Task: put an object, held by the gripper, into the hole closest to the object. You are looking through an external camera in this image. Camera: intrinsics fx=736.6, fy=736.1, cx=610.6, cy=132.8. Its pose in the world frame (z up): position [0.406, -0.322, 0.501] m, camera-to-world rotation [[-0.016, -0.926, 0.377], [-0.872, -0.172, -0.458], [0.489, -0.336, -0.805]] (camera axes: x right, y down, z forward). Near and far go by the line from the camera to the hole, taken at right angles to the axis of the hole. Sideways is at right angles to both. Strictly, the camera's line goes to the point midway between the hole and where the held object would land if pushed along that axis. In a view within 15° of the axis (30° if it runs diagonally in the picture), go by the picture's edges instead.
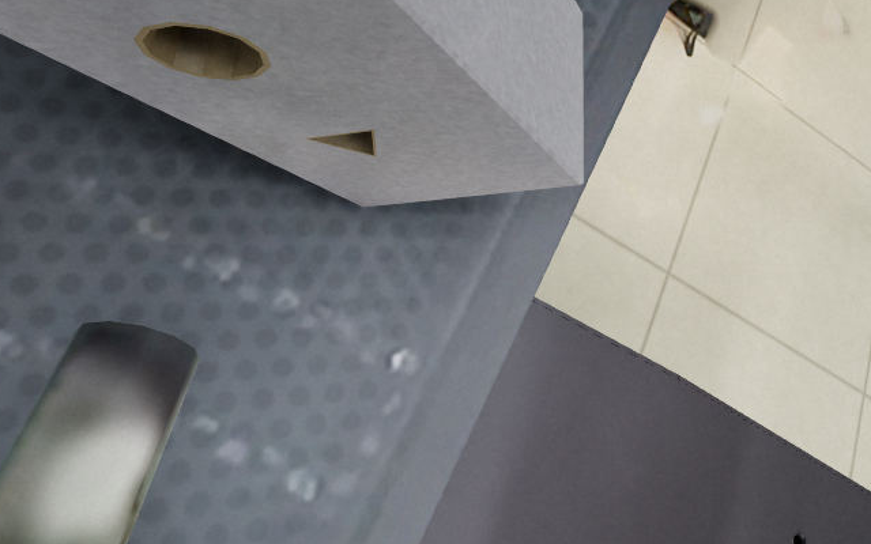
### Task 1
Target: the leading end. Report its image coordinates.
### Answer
(139, 345)

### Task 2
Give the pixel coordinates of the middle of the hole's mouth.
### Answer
(204, 53)

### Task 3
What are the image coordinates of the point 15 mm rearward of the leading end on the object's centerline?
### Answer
(56, 515)

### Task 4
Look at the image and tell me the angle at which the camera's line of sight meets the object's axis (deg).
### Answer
72°

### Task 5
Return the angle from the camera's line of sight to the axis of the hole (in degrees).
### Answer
65°

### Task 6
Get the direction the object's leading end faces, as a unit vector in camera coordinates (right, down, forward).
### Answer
[0.05, -0.77, 0.64]

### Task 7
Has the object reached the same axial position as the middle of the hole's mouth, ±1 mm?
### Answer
no

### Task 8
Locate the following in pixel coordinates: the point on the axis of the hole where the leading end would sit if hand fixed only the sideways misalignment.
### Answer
(142, 345)

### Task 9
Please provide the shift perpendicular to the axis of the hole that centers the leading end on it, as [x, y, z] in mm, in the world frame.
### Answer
[0.0, -0.3, 0.0]

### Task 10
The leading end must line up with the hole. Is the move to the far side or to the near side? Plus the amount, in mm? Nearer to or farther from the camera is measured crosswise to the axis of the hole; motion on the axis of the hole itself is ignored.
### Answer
0.0 mm

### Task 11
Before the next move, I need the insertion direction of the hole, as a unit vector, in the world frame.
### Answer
[1.00, 0.00, 0.00]

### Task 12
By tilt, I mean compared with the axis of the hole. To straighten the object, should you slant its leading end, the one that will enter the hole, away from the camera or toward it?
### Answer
toward

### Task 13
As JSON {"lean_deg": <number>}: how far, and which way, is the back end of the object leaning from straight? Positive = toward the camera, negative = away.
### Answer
{"lean_deg": 13}

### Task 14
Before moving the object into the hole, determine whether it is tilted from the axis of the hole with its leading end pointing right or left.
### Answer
right

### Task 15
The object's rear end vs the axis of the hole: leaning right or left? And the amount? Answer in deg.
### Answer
left, 13°

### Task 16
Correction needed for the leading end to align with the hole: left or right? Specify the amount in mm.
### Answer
right, 0.3 mm
